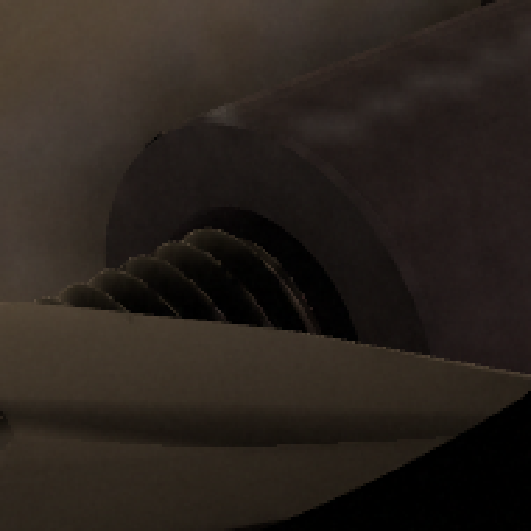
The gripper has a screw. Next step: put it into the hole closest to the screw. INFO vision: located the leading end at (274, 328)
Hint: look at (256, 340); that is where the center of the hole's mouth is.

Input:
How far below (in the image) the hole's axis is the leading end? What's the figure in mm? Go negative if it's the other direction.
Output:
-0.2
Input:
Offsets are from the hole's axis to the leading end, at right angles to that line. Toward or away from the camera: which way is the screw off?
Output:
Toward the camera
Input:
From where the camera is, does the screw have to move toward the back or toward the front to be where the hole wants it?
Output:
back
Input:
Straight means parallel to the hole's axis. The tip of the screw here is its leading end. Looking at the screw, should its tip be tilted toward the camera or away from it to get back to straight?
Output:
away
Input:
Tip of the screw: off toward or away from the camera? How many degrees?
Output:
Toward, 14°
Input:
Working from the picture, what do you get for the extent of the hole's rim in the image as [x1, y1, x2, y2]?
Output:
[159, 206, 365, 471]
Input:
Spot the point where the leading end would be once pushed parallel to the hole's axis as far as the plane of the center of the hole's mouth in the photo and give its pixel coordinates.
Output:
(363, 288)
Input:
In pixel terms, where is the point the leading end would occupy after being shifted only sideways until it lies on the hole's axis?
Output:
(172, 377)
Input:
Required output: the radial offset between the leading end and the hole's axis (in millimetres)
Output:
10.8
